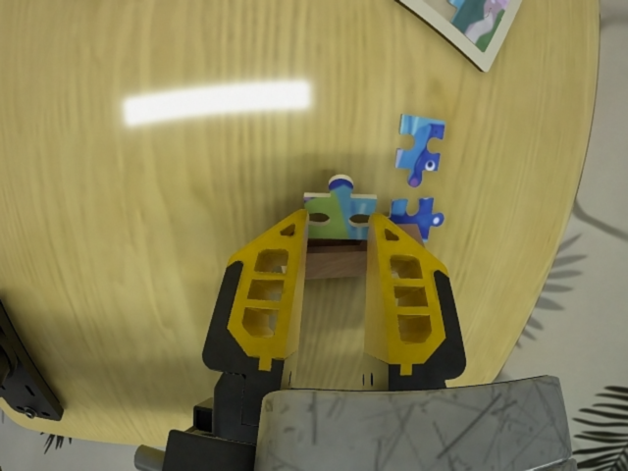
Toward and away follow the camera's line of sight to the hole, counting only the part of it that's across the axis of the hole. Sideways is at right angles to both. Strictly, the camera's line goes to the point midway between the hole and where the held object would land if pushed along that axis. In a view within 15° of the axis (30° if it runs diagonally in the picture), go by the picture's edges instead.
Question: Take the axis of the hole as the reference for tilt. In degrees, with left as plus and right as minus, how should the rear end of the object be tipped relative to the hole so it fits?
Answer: -12°

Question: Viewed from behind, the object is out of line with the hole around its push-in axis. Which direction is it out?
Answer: Clockwise

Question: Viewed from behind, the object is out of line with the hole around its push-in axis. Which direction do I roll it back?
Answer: Counterclockwise

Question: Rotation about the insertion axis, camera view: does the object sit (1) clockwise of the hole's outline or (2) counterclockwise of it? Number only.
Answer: 1
